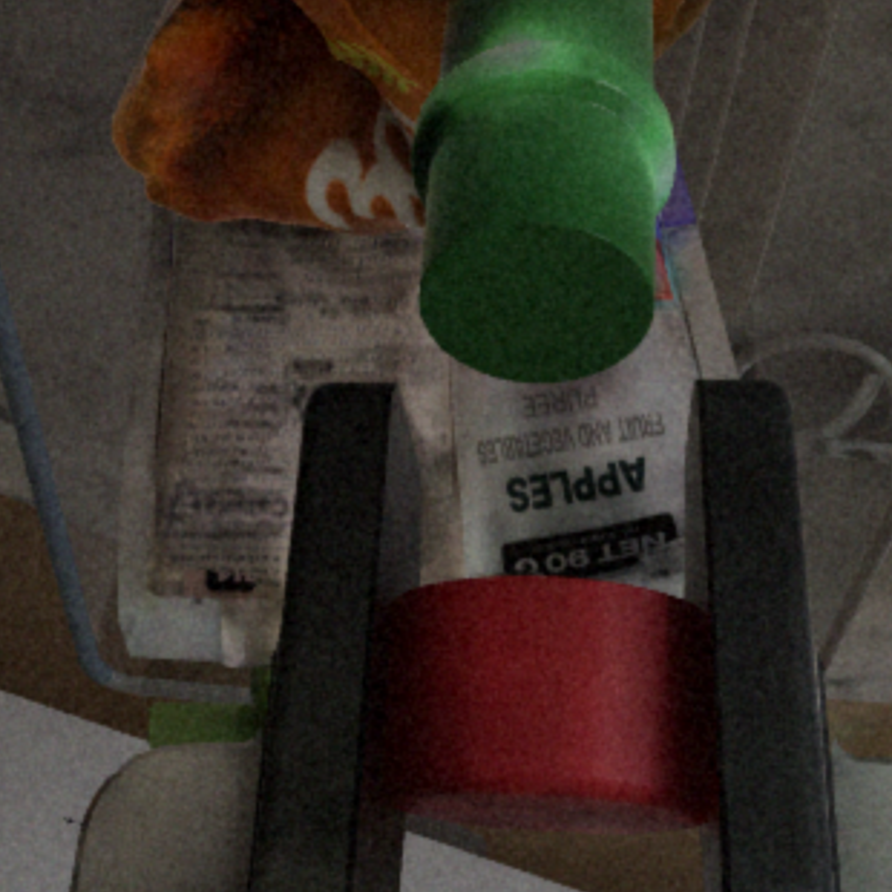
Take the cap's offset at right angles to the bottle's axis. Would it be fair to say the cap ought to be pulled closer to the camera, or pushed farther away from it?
pulled

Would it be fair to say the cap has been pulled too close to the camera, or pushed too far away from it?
pushed

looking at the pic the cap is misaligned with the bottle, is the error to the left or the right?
to the right

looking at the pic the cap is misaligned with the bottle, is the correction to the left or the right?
to the left

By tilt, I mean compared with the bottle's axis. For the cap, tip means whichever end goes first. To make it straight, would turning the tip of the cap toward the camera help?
No
